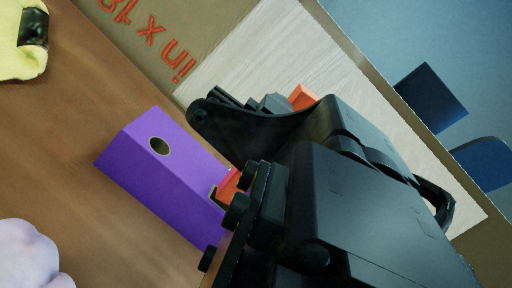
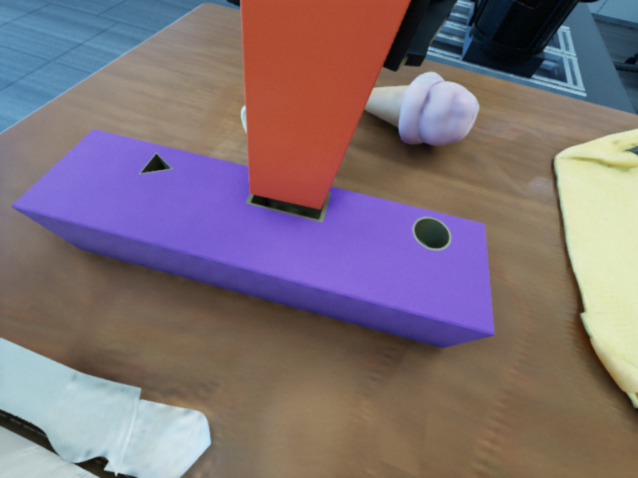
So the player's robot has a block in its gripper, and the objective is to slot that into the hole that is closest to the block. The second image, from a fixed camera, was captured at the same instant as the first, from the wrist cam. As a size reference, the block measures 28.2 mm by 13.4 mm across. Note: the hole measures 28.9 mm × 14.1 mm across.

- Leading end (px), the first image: x=233, y=201
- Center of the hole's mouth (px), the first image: x=228, y=205
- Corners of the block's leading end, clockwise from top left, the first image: x=217, y=185, x=251, y=204, x=251, y=218, x=214, y=198
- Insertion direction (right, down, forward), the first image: [-0.69, 0.60, 0.41]
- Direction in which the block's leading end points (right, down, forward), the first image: [-0.58, 0.71, 0.40]
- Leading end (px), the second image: x=288, y=188
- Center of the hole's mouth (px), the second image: x=289, y=197
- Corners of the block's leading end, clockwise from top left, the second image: x=257, y=167, x=324, y=183, x=321, y=210, x=249, y=194
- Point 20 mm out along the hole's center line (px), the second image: x=288, y=161
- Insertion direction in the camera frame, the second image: [-0.07, 0.49, 0.87]
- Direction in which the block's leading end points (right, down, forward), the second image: [-0.21, 0.41, 0.89]
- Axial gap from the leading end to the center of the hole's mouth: 5.4 mm
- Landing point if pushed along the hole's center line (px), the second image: x=289, y=197
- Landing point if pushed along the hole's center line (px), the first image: x=228, y=206
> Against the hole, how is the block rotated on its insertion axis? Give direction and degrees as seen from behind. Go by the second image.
Anticlockwise 8°
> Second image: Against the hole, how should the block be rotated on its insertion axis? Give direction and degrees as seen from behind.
Clockwise 8°
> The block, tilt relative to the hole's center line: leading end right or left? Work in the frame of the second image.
Left
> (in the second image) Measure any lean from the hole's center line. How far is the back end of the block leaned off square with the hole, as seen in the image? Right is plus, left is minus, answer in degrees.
8°
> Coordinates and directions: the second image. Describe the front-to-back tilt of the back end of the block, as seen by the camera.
Leaning toward the camera
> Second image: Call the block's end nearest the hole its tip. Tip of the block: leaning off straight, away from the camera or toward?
Away
